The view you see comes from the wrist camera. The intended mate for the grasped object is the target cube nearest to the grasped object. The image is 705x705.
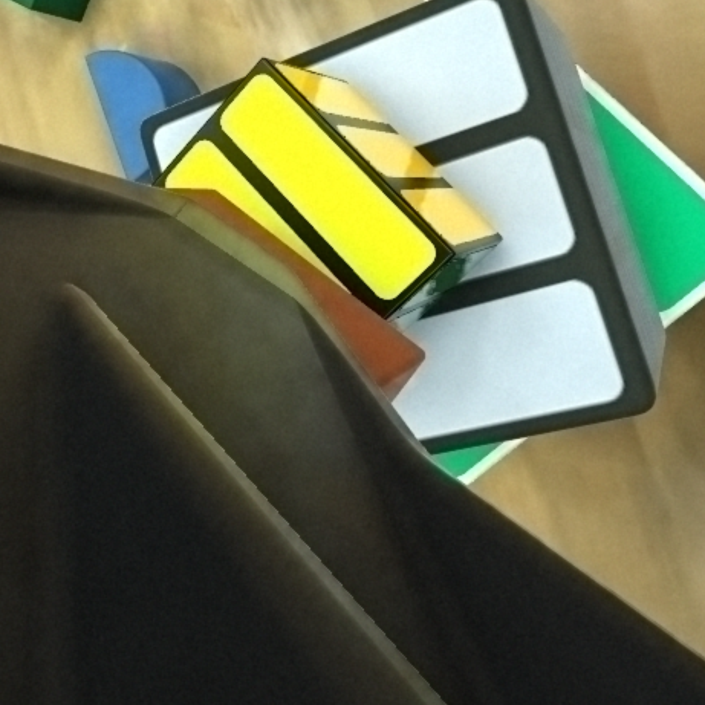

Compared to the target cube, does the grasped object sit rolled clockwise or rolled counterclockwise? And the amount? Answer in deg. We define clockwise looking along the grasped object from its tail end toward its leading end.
Counterclockwise, 10°
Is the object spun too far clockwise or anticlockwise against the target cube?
anticlockwise
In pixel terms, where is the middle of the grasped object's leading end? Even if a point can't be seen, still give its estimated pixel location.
[242, 371]
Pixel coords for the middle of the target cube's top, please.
[261, 247]
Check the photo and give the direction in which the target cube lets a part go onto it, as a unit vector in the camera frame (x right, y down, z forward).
[0.46, -0.05, 0.88]
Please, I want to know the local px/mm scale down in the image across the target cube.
9.5
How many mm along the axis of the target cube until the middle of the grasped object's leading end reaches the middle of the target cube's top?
10 mm
